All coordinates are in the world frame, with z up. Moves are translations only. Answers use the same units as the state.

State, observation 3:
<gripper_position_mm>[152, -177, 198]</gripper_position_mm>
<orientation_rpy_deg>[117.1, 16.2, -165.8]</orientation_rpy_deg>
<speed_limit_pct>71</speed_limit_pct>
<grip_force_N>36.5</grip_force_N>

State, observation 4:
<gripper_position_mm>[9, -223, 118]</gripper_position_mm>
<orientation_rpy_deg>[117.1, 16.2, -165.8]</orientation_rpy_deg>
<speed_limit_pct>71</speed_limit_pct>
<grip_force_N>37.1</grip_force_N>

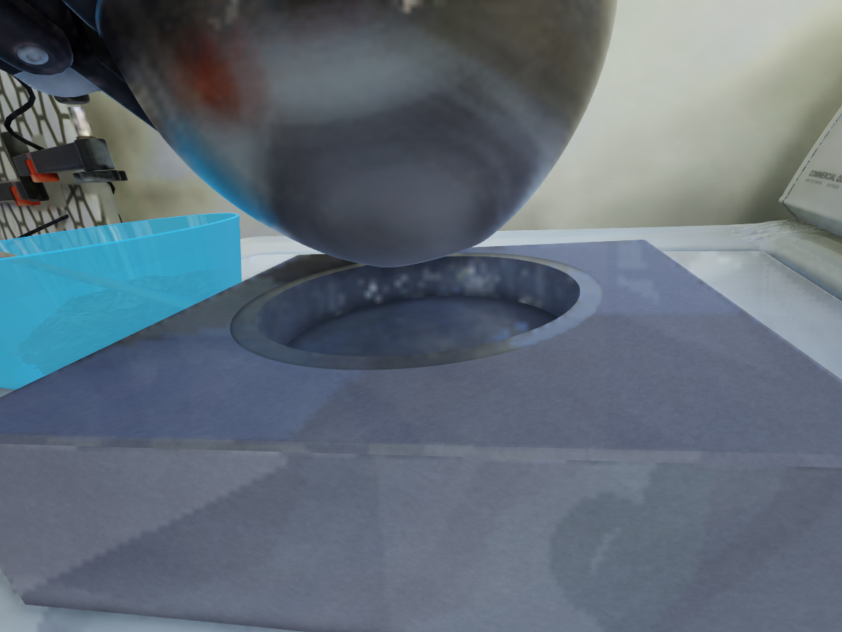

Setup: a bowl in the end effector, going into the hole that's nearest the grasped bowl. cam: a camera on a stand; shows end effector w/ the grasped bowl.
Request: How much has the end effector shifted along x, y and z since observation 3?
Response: [-143, -46, -80]
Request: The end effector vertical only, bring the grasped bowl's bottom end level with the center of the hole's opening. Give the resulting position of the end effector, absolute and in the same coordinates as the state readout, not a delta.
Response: [9, -223, 113]
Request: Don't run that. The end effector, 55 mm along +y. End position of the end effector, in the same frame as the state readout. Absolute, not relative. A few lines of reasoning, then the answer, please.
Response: Now at [9, -223, 118]
Move by [0, 55, 0]
x: 9 + 0 = 9
y: -223 + 55 = -168
z: 118 + 0 = 118
Final answer: [9, -168, 118]
